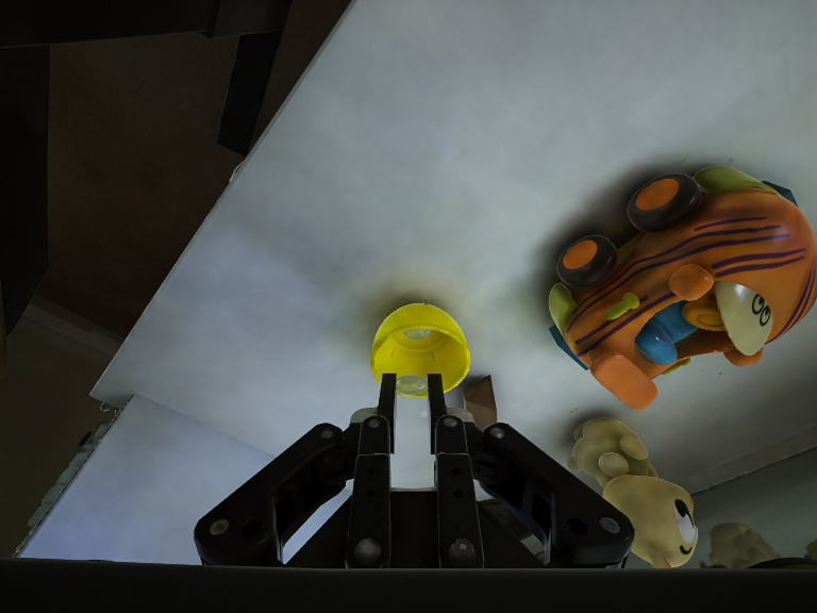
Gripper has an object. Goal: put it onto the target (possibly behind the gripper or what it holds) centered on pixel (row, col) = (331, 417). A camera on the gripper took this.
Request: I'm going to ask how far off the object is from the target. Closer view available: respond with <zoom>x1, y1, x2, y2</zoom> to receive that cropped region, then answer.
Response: <zoom>340, 300, 450, 410</zoom>
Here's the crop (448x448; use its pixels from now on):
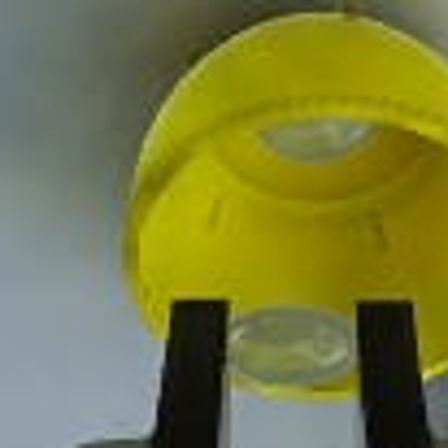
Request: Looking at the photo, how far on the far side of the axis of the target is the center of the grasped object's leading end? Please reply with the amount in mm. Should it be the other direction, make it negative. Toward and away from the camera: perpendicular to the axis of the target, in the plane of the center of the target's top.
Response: -2.0
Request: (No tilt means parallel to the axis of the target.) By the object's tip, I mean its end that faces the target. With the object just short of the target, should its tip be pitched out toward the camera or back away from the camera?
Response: Back away from the camera
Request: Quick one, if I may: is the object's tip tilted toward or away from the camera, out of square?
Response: Toward
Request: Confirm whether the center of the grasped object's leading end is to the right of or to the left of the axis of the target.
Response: left
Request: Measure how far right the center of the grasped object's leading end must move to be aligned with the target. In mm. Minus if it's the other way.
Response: 4.8
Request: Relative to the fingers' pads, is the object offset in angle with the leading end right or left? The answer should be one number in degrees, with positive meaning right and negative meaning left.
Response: 0
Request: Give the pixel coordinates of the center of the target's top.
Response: [314, 129]
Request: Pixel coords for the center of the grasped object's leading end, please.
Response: [287, 325]
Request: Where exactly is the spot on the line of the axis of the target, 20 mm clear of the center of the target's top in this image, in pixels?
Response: [318, 219]
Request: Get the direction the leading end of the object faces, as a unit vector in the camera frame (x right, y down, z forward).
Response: [-0.01, -0.87, 0.49]
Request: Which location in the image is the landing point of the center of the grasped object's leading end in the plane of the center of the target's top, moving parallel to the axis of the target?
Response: [282, 120]
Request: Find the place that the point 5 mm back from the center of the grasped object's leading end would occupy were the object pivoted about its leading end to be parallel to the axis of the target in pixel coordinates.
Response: [288, 354]
